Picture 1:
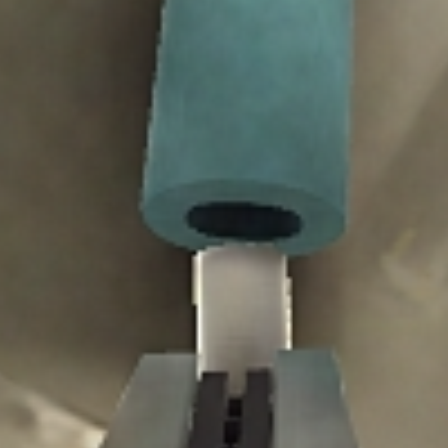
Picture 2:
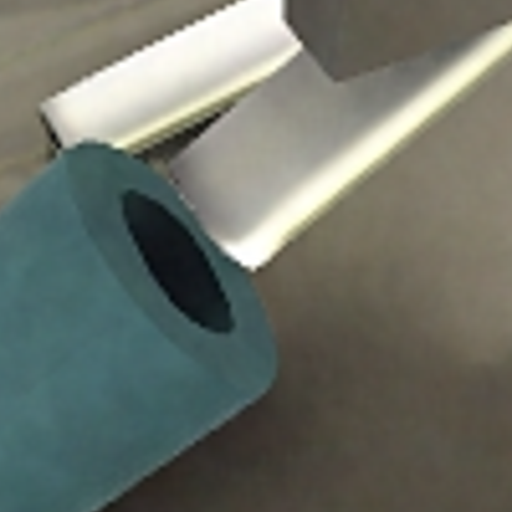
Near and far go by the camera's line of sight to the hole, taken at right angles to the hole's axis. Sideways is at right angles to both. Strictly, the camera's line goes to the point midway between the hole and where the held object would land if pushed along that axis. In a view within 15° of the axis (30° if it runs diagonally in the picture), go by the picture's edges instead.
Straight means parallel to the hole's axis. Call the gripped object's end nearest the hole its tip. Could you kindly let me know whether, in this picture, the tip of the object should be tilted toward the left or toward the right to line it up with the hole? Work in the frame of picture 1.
The tip should be tilted toward the right.

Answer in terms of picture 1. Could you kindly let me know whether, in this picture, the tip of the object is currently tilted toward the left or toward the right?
The tip is tilted toward the left.

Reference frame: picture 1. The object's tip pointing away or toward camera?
toward

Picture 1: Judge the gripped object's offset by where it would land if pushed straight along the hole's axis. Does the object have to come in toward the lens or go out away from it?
out
